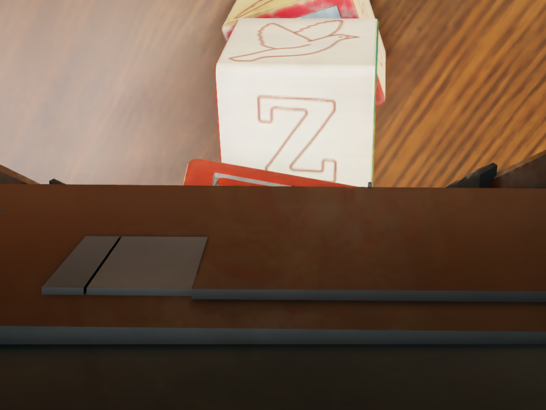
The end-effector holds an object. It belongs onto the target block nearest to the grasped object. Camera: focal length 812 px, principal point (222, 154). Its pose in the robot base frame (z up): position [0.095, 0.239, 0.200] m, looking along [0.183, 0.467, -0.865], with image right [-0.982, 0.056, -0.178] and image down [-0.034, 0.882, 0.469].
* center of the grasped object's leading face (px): (269, 256)
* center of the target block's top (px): (294, 138)
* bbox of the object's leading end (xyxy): [163, 155, 386, 348]
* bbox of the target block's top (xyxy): [212, 66, 377, 206]
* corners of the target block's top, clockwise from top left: (212, 66), (377, 68), (373, 206), (221, 199)
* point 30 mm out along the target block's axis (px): (276, 221)
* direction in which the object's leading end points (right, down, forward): [0.06, -0.41, 0.91]
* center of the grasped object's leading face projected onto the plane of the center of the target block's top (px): (292, 151)
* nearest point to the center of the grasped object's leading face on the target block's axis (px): (271, 241)
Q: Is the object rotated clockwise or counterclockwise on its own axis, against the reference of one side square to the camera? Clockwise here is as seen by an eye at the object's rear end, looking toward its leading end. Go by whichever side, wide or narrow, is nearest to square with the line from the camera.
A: clockwise
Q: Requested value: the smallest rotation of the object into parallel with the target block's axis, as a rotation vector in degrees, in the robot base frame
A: [-4, 7, 0]
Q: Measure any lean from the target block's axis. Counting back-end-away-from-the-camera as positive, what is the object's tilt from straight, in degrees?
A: -5 degrees
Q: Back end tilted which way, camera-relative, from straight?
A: Toward the camera.
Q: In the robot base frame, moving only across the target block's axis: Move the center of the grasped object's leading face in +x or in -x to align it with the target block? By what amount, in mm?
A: -x, 0.5 mm
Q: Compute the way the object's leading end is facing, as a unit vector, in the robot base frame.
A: [0.12, 0.07, -0.99]
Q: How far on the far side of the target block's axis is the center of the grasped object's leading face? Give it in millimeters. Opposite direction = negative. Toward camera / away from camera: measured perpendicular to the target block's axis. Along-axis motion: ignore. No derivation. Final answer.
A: 3.0
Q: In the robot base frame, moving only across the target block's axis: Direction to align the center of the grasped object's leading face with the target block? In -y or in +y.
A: -y
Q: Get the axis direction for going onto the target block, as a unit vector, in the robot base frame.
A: [0.00, 0.00, -1.00]
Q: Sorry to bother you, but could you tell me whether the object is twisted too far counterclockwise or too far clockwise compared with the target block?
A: Clockwise
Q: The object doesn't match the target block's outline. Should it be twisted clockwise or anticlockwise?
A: anticlockwise
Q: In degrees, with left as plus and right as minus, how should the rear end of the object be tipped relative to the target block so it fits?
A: +6°
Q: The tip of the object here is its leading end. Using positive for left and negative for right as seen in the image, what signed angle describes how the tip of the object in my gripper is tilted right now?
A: 6°
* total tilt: 8°
